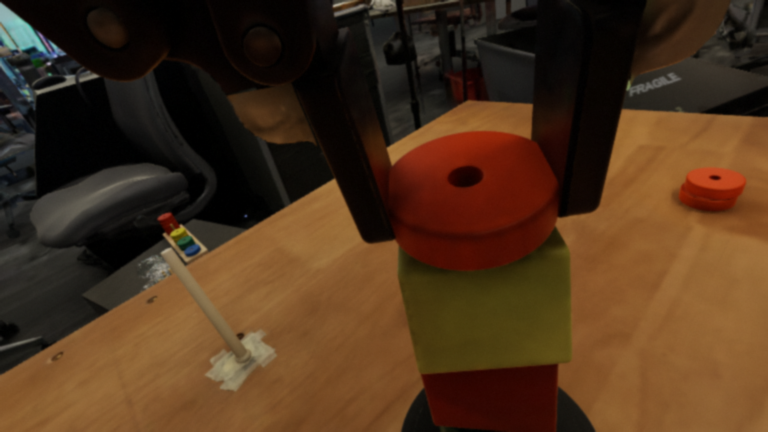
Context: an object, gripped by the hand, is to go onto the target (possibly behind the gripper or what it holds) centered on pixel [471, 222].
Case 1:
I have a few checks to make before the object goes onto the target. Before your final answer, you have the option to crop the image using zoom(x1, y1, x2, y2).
zoom(330, 40, 670, 380)
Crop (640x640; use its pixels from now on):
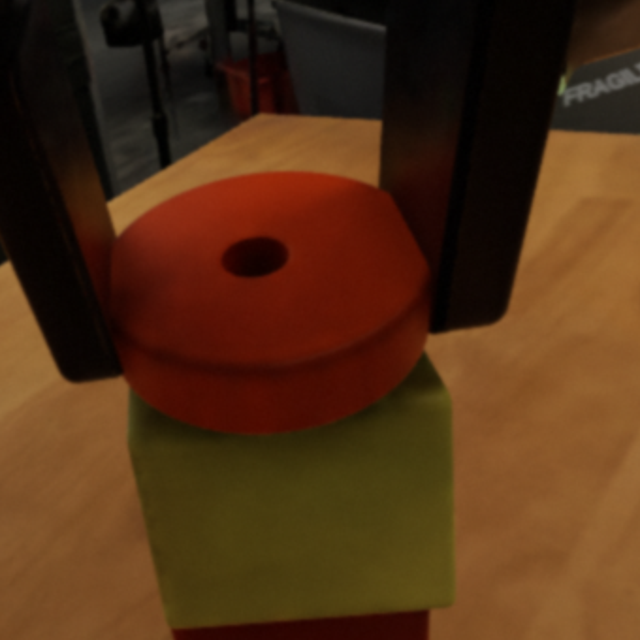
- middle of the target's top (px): [265, 343]
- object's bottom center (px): [261, 321]
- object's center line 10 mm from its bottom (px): [254, 253]
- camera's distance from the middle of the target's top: 8.7 cm
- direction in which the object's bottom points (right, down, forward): [0.23, 0.74, 0.63]
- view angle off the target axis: 55°
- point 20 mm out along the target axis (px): [247, 190]
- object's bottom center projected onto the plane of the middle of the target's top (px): [264, 342]

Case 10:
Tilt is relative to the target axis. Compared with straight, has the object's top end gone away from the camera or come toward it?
Toward

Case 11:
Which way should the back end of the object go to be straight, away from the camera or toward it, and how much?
Away from the camera, 8 degrees.

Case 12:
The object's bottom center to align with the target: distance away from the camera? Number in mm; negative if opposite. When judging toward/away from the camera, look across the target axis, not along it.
-0.3
